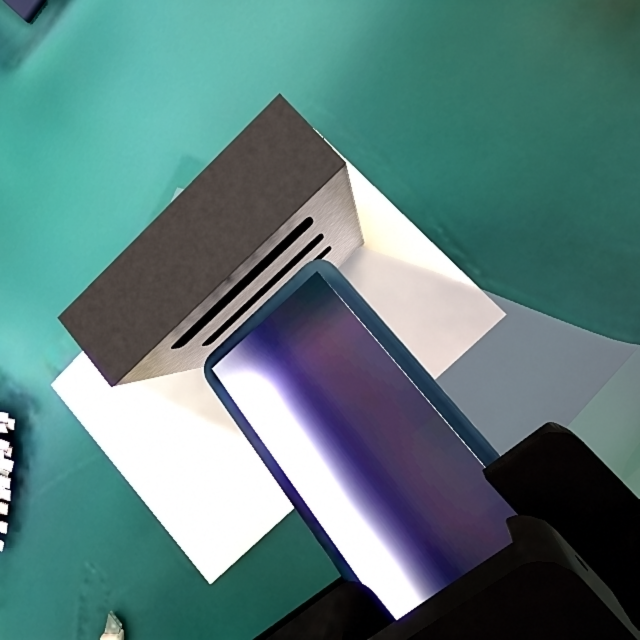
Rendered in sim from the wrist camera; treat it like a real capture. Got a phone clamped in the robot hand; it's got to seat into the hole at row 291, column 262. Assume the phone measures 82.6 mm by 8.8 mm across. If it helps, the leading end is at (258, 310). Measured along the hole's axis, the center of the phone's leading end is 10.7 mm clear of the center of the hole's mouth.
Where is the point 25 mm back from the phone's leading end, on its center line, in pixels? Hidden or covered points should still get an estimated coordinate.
(289, 351)

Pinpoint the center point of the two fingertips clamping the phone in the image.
(433, 530)

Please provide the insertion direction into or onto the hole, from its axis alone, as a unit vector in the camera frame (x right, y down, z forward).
[-0.66, -0.74, 0.13]

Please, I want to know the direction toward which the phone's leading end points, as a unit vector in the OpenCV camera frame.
[-0.62, -0.75, 0.24]

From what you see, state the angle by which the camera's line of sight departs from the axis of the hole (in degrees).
74.1

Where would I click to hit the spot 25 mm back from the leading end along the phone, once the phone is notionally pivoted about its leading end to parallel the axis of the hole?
(292, 350)

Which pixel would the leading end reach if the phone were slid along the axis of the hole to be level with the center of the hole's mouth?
(244, 294)

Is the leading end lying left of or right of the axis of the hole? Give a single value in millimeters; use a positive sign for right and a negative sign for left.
-7.9

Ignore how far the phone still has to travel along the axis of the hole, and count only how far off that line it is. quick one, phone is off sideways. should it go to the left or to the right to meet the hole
to the right

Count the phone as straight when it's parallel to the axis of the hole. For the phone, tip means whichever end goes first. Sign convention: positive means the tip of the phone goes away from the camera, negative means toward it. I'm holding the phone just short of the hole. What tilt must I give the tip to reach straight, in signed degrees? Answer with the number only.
-6.6

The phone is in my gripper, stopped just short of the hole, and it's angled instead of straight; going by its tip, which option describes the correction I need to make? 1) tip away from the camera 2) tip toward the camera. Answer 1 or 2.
2

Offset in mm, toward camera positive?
17.1 mm

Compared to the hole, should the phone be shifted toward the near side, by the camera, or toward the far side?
Toward the far side, 17.1 mm.

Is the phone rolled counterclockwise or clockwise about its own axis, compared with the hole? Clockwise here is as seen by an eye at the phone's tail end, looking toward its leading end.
Counterclockwise

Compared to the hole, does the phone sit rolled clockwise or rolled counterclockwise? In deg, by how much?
3.8 deg counterclockwise

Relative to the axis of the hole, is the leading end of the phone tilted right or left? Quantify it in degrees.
2.6 deg right
